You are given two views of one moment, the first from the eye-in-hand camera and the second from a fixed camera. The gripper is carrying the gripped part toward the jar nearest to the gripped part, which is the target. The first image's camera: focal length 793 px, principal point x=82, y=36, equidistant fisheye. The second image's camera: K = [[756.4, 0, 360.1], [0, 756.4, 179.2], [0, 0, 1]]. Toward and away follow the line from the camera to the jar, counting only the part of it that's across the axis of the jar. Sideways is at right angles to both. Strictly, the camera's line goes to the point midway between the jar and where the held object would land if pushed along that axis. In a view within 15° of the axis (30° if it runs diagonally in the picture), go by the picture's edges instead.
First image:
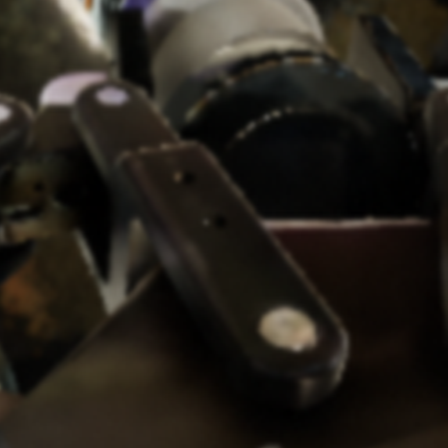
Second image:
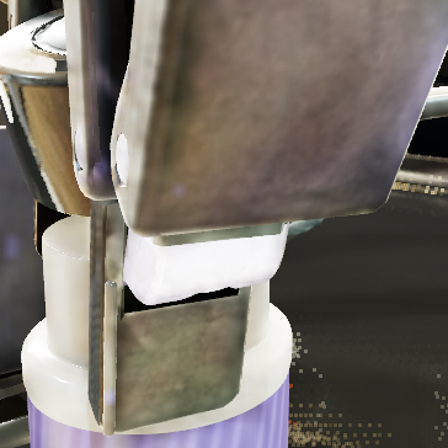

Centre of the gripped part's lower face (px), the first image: x=268, y=159
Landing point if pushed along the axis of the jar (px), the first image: x=240, y=118
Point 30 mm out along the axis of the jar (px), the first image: x=325, y=200
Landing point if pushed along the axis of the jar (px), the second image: x=168, y=235

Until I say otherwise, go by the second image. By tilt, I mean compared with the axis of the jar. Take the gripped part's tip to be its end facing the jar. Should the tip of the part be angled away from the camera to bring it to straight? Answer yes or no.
no
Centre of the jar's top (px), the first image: x=263, y=116
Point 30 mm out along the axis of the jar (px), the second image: x=156, y=57
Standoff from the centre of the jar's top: 15.5 mm
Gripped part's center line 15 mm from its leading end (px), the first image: x=287, y=186
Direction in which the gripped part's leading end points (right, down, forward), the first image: [0.00, -0.15, 0.99]

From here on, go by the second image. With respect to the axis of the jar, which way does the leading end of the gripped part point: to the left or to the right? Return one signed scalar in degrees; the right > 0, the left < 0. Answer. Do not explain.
11

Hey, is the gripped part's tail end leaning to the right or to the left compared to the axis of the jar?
Left
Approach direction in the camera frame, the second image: [-0.03, 0.98, 0.22]
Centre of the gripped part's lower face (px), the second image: x=166, y=146
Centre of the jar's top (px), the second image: x=160, y=228

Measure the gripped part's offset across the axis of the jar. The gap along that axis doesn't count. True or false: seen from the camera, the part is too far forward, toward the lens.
True
